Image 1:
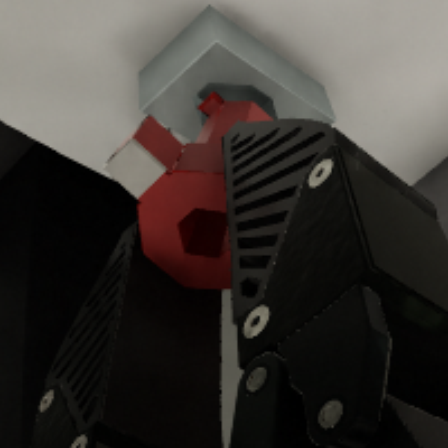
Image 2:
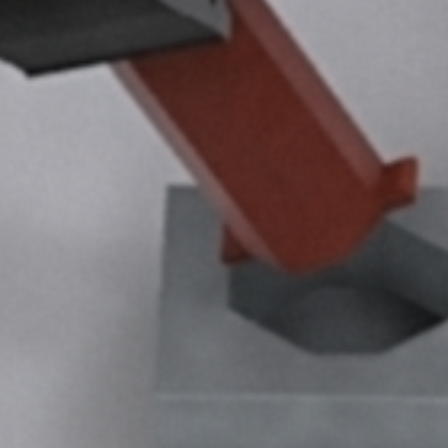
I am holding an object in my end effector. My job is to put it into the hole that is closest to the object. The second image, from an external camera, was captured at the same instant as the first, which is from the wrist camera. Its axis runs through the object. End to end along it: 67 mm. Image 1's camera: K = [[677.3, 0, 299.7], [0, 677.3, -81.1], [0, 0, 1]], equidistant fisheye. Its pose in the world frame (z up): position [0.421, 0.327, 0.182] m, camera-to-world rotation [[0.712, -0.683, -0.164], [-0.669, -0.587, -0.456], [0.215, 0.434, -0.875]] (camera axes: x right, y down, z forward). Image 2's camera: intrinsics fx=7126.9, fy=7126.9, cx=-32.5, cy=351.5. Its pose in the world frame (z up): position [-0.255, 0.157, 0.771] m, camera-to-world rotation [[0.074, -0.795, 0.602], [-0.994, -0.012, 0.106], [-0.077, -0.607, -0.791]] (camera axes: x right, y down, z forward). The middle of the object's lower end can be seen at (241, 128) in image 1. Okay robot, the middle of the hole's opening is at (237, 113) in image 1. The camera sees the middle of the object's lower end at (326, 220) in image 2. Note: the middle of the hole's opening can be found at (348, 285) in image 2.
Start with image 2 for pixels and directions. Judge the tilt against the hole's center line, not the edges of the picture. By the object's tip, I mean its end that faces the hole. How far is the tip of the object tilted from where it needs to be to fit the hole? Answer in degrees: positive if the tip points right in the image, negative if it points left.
+25.9°

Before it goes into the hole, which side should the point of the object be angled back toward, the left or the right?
It should be angled back toward the left.

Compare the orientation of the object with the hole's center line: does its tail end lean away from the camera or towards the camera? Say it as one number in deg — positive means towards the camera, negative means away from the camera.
-9.5

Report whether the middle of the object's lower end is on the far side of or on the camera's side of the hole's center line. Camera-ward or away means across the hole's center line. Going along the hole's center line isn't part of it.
far side

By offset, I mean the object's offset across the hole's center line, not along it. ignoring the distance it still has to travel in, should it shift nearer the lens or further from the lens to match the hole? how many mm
nearer the lens, 2.6 mm
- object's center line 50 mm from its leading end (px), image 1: (218, 199)
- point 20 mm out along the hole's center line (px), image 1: (246, 157)
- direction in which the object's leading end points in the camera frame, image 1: [0.03, -0.05, 1.00]
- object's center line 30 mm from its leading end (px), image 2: (216, 73)
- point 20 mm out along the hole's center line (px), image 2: (343, 192)
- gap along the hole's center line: 1.09 cm
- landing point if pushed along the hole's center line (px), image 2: (329, 271)
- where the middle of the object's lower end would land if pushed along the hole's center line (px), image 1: (236, 105)

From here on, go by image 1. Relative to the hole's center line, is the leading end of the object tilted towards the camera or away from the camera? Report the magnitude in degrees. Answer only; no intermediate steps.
away, 25.4°
